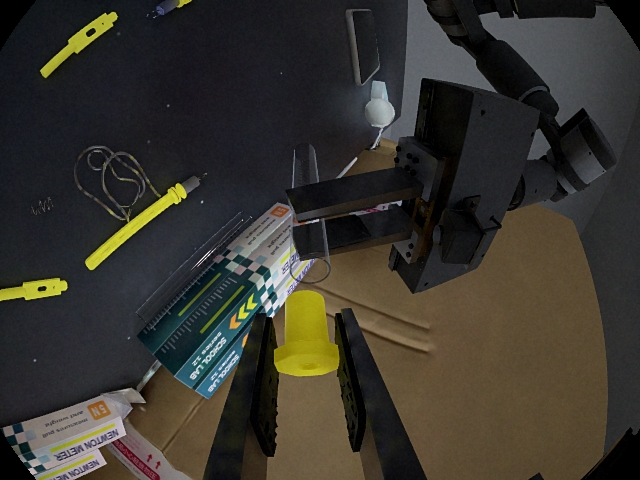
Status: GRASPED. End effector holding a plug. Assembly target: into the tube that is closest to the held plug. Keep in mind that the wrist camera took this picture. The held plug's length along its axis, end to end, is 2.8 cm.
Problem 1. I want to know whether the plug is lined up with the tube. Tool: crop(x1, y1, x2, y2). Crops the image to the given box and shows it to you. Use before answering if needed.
crop(220, 240, 390, 410)
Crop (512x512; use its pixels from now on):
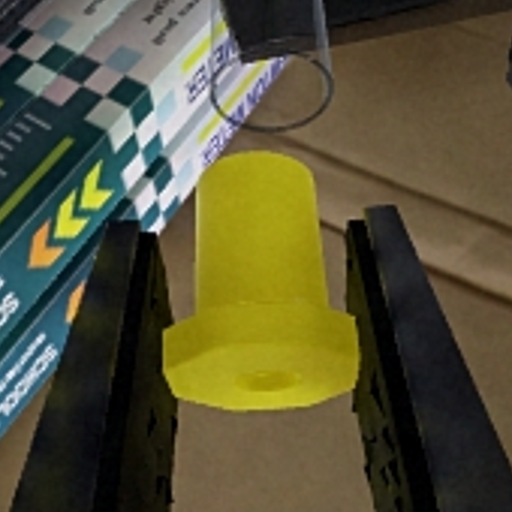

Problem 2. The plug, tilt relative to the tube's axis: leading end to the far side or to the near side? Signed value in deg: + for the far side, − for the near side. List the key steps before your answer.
Leading end at [255, 184]
20 mm back along its center line: [262, 317]
If it were straight, that would be at [260, 316]
The difference has a component of 1.8 px to the far side
At about 3.45 px/mm, that's 1.8 / 3.45 = 0.5 mm
Its rear end leans asin(0.5 / 20) = 1° that way, so its leading end points to the near side
=> -1

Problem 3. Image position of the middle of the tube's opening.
[271, 94]

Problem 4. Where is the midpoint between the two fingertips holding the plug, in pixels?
[258, 298]

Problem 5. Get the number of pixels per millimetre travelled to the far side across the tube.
4.4

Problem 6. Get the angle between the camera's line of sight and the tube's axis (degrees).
48°

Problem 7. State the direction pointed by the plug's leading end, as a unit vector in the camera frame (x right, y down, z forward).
[-0.08, -0.68, 0.73]

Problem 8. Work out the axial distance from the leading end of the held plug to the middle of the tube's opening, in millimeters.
16.4 mm

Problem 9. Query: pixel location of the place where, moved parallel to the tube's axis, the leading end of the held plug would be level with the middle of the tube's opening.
[252, 95]

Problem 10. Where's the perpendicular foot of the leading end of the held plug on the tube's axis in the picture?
[276, 183]
